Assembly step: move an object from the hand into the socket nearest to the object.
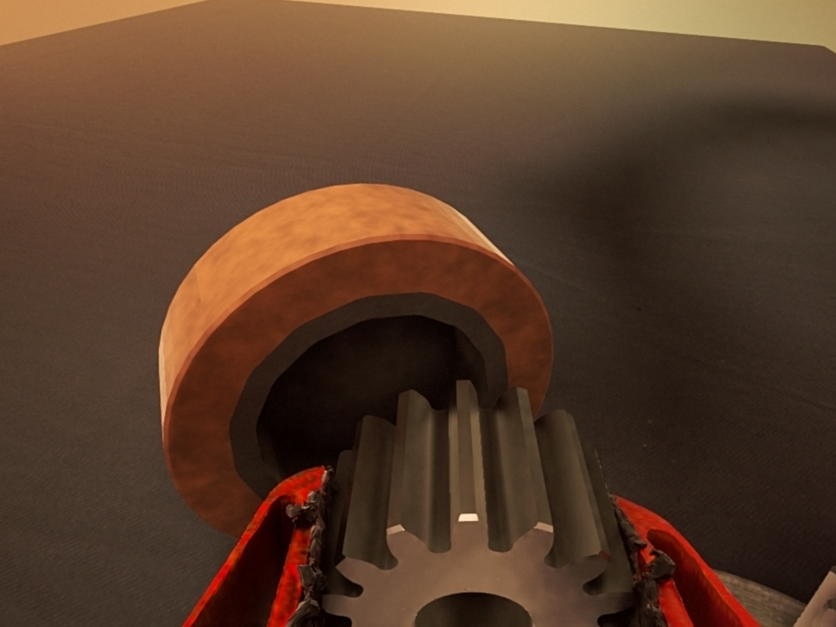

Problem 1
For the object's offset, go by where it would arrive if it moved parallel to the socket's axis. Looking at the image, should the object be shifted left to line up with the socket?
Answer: Yes

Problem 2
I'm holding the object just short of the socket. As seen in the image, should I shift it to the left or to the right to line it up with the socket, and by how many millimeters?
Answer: To the left, 8.4 mm

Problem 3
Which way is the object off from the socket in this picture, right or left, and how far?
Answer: Right, 8.4 mm

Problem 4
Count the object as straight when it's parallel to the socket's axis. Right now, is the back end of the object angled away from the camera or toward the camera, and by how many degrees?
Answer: Toward the camera, 10 degrees

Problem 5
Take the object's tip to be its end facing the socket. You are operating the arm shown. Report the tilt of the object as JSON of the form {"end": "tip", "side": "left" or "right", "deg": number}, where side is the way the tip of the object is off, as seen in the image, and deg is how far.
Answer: {"end": "tip", "side": "right", "deg": 21}

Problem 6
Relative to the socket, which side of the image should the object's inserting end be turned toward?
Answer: Left

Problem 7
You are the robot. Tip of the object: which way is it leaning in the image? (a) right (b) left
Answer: a
